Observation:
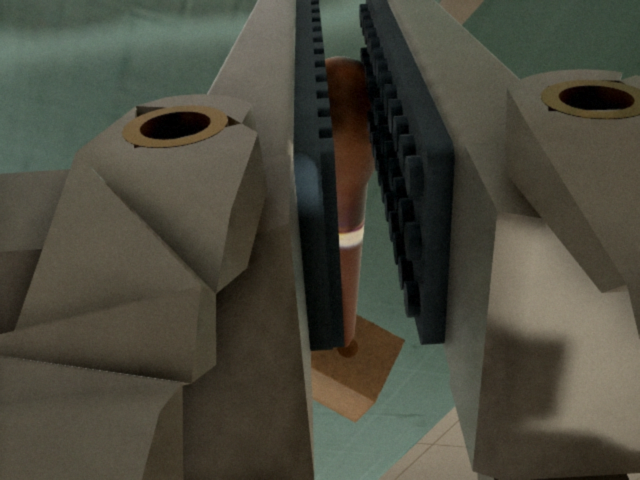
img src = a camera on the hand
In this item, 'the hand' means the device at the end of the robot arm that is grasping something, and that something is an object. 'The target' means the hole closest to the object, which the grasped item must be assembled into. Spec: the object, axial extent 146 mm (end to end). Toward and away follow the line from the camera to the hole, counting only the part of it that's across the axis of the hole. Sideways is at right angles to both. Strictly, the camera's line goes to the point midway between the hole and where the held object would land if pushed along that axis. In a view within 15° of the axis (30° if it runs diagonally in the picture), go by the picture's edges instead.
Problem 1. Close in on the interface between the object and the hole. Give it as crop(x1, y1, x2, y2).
crop(280, 290, 380, 390)
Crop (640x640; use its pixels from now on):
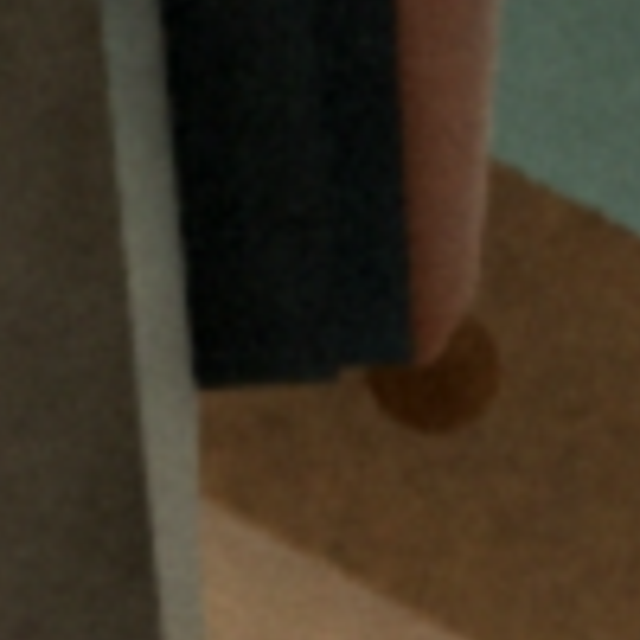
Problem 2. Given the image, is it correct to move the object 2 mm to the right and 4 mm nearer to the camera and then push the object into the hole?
No. That move goes the wrong way. Tilt the object's back end 7° to the right and 4° further from the camera, pivoting on its leading end. Shift the object 2 mm to the right and 4 mm further from the camera. Then slide it straight in.
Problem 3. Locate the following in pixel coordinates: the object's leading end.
(411,334)
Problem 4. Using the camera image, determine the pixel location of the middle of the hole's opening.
(432,367)
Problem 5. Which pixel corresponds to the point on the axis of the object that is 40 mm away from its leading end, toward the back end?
(407,108)
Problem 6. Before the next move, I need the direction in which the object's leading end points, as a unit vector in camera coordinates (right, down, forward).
[0.04, 0.39, 0.92]
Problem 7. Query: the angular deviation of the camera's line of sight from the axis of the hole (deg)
17°
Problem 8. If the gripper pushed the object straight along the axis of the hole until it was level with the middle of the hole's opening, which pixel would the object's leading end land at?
(372,410)
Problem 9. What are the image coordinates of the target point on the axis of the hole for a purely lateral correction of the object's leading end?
(475,289)
